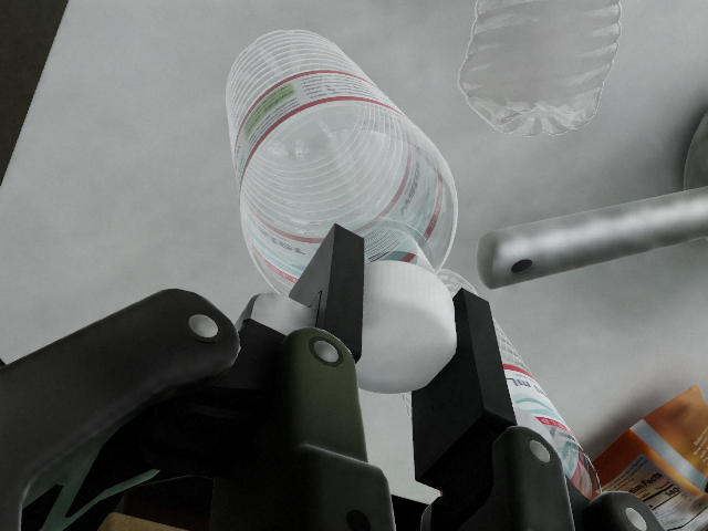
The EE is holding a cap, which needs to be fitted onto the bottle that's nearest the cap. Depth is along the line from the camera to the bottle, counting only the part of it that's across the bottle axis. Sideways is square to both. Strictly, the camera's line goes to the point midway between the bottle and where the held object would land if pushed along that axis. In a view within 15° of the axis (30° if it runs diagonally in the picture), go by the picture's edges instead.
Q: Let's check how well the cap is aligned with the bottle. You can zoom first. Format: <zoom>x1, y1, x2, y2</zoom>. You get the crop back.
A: <zoom>200, 170, 490, 460</zoom>
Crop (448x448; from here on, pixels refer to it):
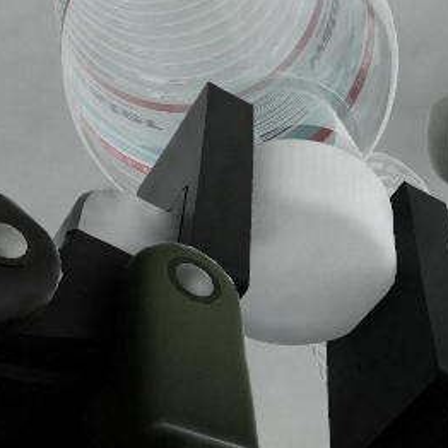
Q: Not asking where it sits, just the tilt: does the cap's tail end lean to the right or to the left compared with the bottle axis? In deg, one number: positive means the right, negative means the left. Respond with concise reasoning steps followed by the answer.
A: Leading end at [291, 221]
10 mm back along its center line: [290, 270]
If it were straight, that would be at [309, 262]
The difference has a component of 20.6 px to the left
At about 7.73 px/mm, that's 20.6 / 7.73 = 2.7 mm
Its tail end leans asin(2.7 / 10) = 16° that way, so its leading end points to the right
Final answer: -16
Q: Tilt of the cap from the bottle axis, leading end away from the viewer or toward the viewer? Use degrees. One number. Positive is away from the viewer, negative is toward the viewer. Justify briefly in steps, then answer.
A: Leading end at [291, 221]
10 mm back along its center line: [290, 270]
If it were straight, that would be at [309, 262]
The difference has a component of 1.3 px away from the viewer
At about 6.13 px/mm, that's 1.3 / 6.13 = 0.2 mm
Its tail end leans asin(0.2 / 10) = 1° that way, so its leading end points toward the viewer
Final answer: -1
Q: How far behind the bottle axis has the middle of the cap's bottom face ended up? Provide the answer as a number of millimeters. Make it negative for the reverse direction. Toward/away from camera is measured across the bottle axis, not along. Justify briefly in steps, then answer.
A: Leading end at [291, 221], bottle at [275, 160]
Gap along the axis ≈ 22.3 mm
Pushed straight on, it lands at [257, 144]
Its miss has a component of 21.7 px toward the viewer
Scale that way ≈ 5.41 px/mm
Offset = 21.7 / 5.41 = 4.0 mm
Final answer: -4.0
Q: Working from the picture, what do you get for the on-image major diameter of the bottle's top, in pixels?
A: 179 px
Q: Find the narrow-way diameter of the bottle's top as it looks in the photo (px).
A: 151 px
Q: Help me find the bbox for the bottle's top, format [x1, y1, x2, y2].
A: [188, 78, 360, 235]
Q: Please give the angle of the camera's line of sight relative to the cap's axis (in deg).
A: 40°
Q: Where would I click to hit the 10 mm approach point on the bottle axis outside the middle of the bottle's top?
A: [291, 192]
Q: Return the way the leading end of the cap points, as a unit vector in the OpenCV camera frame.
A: [0.05, -0.58, 0.81]
